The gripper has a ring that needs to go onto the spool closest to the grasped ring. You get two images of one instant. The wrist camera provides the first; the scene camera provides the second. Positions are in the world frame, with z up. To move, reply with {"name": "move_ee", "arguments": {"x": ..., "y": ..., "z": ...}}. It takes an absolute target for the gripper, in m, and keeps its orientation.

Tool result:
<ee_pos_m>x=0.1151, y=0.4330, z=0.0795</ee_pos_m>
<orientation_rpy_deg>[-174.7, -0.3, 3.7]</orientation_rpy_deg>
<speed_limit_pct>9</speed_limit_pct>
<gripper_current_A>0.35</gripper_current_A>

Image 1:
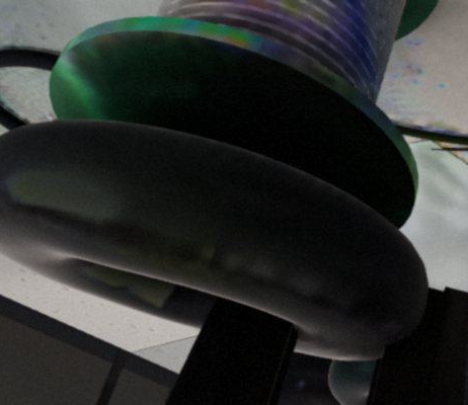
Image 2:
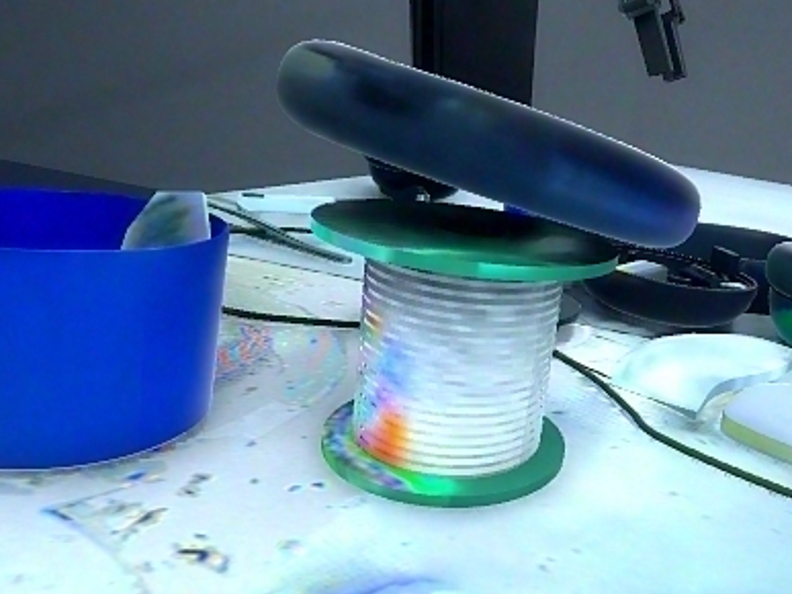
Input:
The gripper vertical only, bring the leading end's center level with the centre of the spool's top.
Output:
{"name": "move_ee", "arguments": {"x": 0.1151, "y": 0.4330, "z": 0.0700}}
